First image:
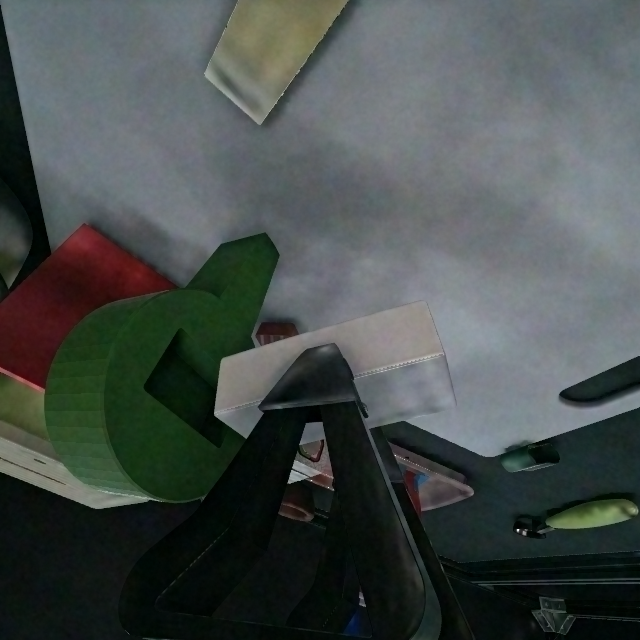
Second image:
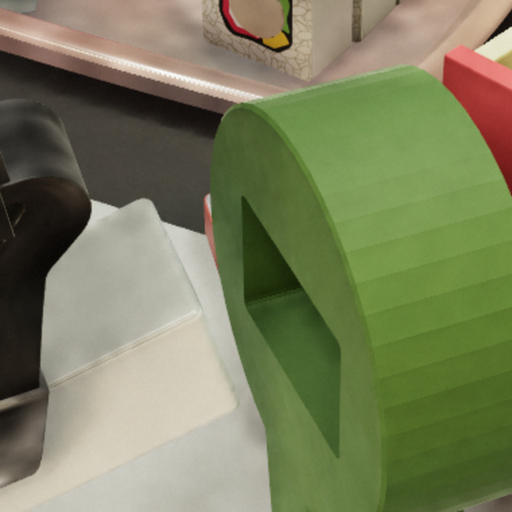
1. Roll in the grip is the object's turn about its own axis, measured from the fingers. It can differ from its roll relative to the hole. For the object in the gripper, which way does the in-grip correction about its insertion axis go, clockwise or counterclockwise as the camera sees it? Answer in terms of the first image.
clockwise
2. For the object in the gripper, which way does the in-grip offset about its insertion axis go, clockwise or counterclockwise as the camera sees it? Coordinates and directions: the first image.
counterclockwise
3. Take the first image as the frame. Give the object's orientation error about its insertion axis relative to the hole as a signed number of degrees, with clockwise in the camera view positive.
-7°
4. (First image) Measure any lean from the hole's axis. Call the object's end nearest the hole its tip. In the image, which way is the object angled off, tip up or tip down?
Tip down
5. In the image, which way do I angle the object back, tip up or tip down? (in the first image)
Tip up
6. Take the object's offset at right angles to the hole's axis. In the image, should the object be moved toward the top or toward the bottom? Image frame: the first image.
Top
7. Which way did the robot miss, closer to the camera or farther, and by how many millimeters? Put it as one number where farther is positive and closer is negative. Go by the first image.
+9.4 mm
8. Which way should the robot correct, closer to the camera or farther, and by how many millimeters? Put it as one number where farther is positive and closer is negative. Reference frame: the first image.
-9.4 mm
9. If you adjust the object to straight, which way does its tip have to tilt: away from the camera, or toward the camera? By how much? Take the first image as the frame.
Away from the camera, 13 degrees
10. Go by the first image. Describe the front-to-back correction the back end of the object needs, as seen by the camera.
Leaning toward the camera
